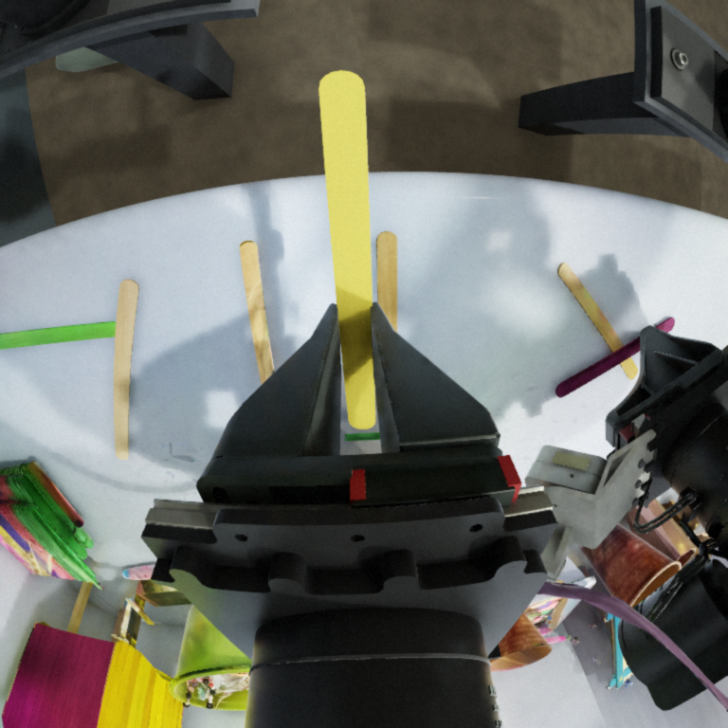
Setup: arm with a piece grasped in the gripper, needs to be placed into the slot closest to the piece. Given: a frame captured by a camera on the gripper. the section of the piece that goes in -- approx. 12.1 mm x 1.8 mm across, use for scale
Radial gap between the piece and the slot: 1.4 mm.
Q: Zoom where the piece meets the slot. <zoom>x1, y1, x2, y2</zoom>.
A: <zoom>290, 330, 430, 470</zoom>
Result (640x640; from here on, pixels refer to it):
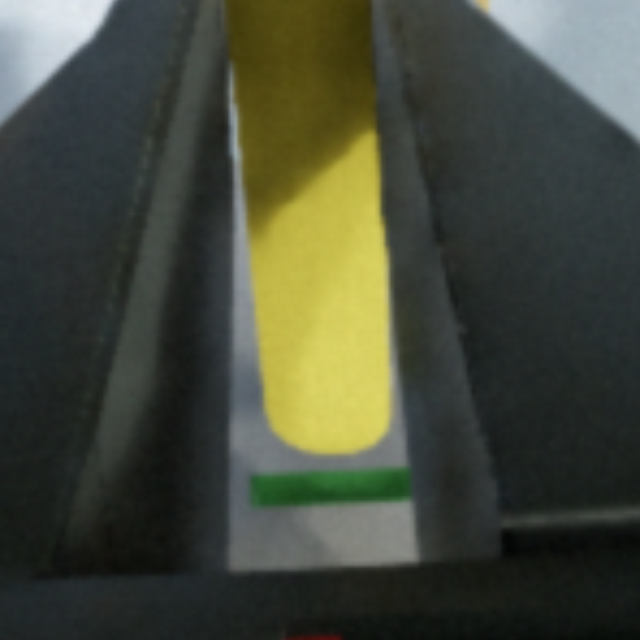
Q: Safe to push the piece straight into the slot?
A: Not yet. Roll the piece 4 degrees counterclockwise, as seen from its rear end. Then push it straight in.
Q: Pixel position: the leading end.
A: (333, 448)
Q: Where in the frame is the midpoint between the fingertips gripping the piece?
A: (304, 26)
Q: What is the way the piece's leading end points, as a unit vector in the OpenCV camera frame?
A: [0.05, 0.87, 0.48]
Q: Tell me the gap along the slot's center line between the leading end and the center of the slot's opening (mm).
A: 5 mm
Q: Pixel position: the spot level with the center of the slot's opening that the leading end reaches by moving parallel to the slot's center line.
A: (334, 486)
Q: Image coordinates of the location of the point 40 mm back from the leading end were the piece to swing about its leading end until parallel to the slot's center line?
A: (318, 70)
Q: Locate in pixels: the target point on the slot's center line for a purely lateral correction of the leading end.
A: (333, 448)
